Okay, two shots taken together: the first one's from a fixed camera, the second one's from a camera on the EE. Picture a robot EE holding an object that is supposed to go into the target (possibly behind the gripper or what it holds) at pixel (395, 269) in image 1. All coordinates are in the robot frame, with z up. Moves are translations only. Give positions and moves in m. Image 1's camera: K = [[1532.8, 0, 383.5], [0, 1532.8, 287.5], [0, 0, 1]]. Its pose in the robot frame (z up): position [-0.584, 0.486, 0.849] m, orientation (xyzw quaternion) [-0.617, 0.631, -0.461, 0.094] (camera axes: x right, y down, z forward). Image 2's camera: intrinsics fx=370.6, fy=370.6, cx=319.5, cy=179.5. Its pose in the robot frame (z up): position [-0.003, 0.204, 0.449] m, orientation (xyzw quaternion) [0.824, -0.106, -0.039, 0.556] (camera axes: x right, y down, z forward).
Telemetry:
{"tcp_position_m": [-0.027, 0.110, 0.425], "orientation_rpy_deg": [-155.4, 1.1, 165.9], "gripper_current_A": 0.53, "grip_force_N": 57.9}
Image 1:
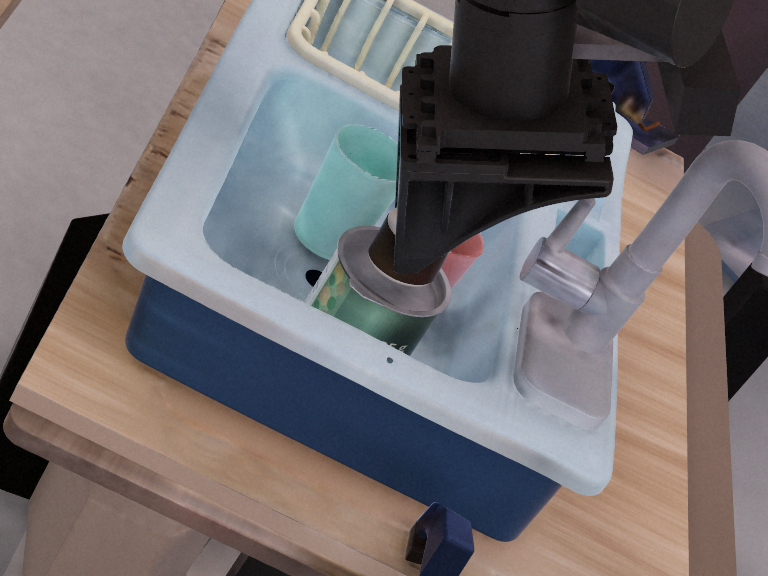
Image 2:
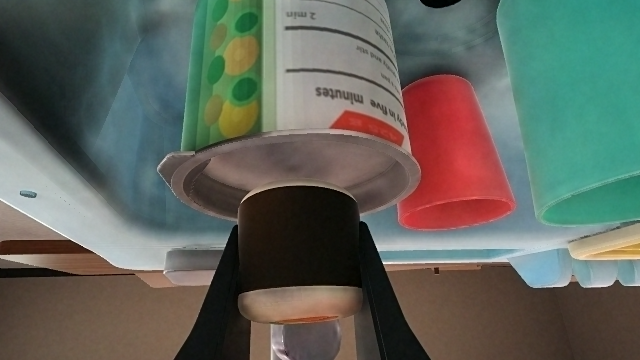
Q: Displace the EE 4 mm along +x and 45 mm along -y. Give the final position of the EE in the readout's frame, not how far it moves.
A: [-0.023, 0.065, 0.425]
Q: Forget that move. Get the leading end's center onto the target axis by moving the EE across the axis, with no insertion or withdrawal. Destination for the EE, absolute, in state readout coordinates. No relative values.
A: [-0.026, 0.112, 0.425]
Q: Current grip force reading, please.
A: 57.9 N
